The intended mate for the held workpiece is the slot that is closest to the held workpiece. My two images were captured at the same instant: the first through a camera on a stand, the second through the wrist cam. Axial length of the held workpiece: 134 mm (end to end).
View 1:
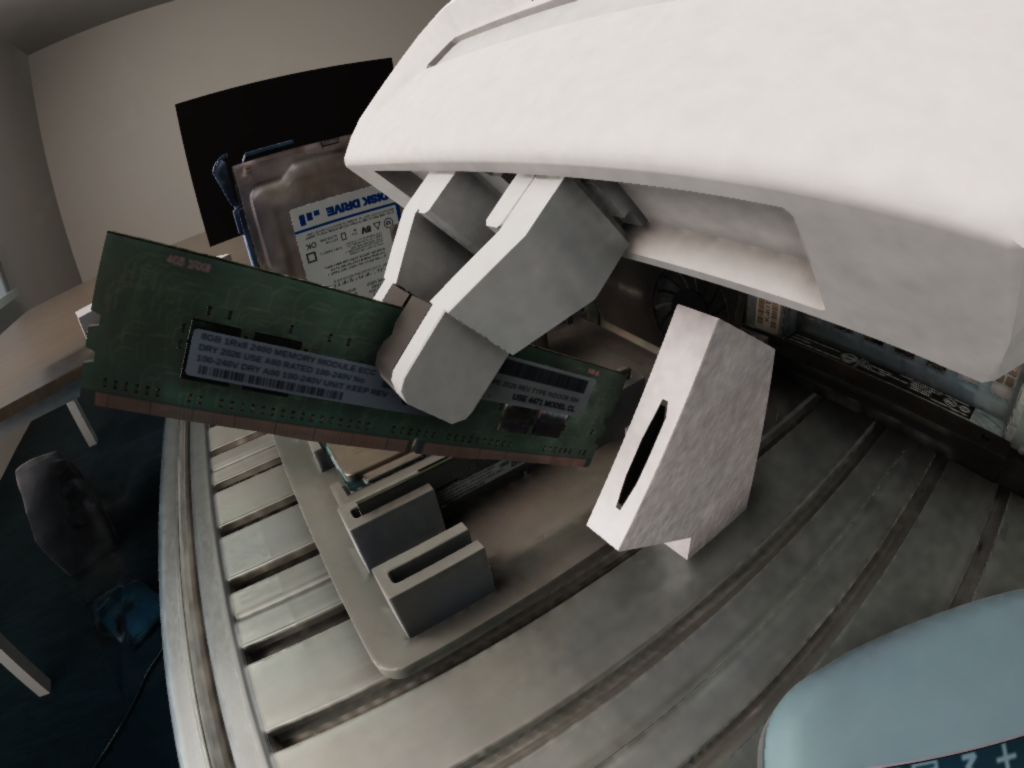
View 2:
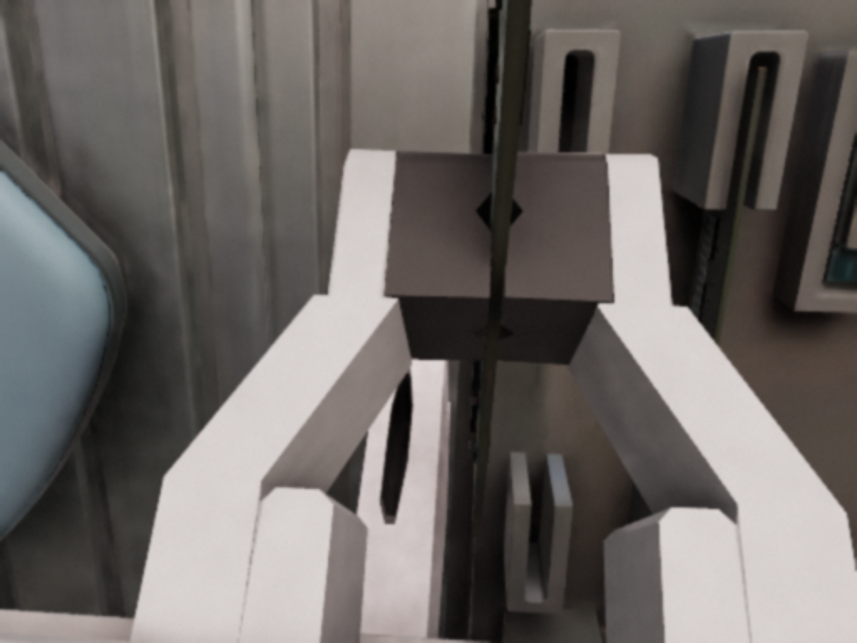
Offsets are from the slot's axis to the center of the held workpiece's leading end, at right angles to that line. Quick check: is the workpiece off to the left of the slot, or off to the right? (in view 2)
It's off to the right.

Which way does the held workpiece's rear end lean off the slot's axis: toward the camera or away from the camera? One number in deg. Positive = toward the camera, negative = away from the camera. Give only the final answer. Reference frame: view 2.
2

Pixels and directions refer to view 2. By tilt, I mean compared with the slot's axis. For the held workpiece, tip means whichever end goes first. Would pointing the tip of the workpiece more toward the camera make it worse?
No

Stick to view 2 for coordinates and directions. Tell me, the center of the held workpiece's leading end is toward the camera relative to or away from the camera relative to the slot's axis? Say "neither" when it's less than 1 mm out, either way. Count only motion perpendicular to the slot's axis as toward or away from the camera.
Toward

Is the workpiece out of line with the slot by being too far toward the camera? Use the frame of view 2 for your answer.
Yes

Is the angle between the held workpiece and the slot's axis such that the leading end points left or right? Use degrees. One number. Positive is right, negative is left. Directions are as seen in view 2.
0

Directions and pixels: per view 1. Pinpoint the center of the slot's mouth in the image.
(641, 456)

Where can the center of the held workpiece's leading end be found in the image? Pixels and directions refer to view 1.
(606, 421)

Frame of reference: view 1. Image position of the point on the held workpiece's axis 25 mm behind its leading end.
(548, 410)

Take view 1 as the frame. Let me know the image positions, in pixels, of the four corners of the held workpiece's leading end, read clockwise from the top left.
(625, 373), (628, 374), (588, 467), (585, 465)

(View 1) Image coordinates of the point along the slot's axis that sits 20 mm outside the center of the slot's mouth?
(596, 454)

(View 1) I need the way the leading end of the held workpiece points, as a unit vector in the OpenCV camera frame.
[0.75, 0.17, 0.64]

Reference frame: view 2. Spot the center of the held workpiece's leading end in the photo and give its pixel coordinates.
(477, 458)

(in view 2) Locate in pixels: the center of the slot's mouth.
(398, 439)

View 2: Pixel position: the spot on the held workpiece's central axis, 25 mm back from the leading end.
(482, 393)

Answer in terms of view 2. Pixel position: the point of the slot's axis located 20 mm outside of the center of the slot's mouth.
(391, 384)

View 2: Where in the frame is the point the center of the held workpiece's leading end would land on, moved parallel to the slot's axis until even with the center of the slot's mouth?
(477, 460)

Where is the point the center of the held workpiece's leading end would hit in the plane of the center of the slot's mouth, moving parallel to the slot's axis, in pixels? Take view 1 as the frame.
(608, 421)
